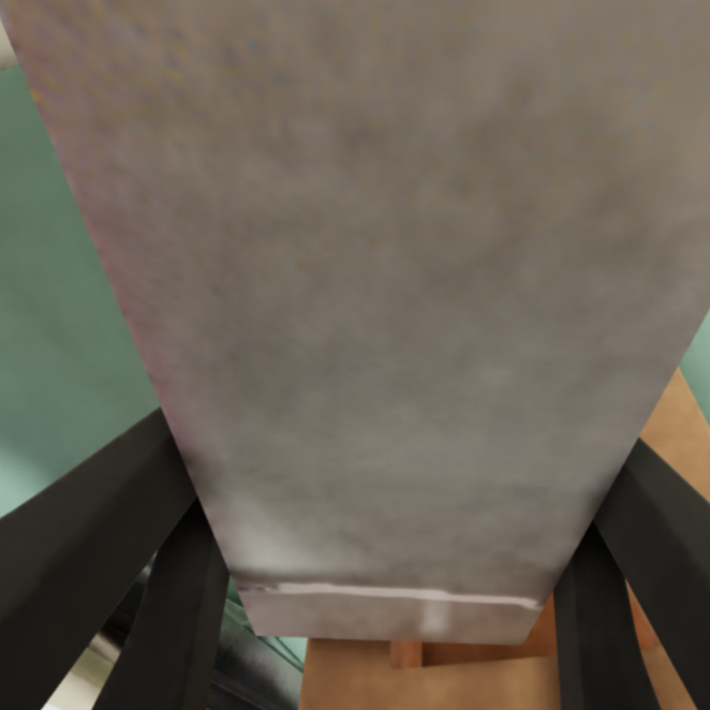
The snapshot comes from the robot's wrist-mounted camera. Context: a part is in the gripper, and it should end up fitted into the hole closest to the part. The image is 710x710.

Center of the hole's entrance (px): [509, 556]
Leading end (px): [395, 542]
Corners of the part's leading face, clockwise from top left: [293, 460], [504, 469], [523, 646], [254, 636]
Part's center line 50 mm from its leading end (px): [396, 333]
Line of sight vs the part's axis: 33°
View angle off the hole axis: 32°
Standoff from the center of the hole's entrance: 7.3 mm
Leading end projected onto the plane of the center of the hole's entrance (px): [403, 561]
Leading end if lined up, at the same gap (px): [506, 537]
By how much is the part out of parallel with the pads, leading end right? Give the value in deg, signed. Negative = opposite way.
1
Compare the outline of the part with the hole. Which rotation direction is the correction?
Counterclockwise
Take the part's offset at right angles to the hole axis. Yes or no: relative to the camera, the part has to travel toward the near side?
Yes
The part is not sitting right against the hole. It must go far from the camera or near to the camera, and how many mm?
Near to the camera, by 6.4 mm.
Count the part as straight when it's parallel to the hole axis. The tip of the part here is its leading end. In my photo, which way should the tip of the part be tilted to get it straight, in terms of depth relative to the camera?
Toward the camera
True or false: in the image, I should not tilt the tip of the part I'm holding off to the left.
True
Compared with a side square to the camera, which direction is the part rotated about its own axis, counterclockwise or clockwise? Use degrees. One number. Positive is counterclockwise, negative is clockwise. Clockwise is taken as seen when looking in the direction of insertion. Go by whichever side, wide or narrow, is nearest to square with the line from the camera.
-2
